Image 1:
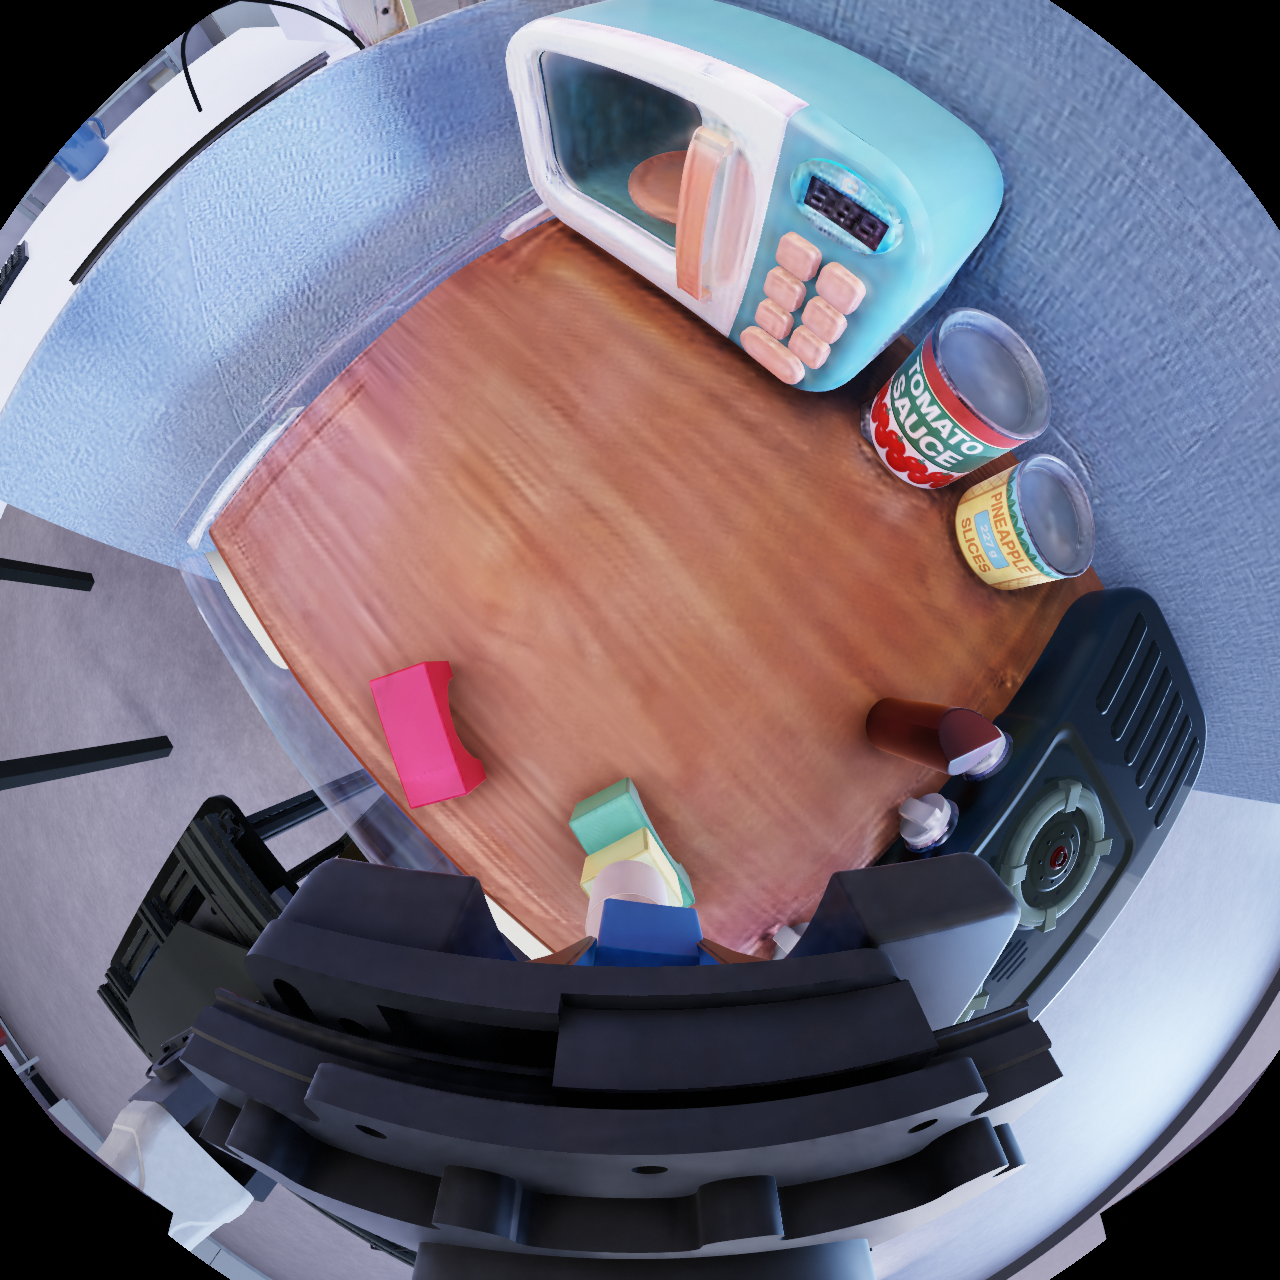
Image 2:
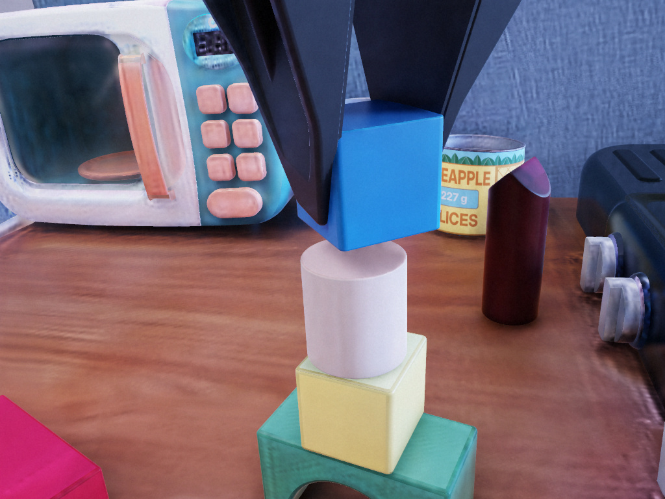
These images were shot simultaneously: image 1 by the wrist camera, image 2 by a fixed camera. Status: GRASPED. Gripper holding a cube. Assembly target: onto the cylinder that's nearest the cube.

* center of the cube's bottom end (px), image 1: (644, 941)
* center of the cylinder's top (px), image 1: (628, 930)
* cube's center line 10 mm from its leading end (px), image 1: (644, 957)
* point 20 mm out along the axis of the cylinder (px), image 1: (628, 962)
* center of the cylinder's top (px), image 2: (353, 255)
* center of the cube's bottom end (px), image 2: (366, 222)
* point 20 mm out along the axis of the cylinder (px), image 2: (350, 183)
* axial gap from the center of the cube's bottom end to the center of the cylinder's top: 8.1 mm
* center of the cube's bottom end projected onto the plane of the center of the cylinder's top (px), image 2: (367, 249)
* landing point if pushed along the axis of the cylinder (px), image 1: (643, 929)

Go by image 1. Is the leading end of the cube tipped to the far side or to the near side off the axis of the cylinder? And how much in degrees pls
near side, 1°

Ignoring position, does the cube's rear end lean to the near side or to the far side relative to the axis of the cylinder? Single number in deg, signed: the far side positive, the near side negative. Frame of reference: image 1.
1

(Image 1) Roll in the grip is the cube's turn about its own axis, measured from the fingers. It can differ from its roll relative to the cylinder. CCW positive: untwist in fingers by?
+9°

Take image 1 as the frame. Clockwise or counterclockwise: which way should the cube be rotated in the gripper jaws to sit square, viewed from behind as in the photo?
Counterclockwise

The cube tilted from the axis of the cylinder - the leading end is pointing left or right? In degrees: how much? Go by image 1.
right, 1°
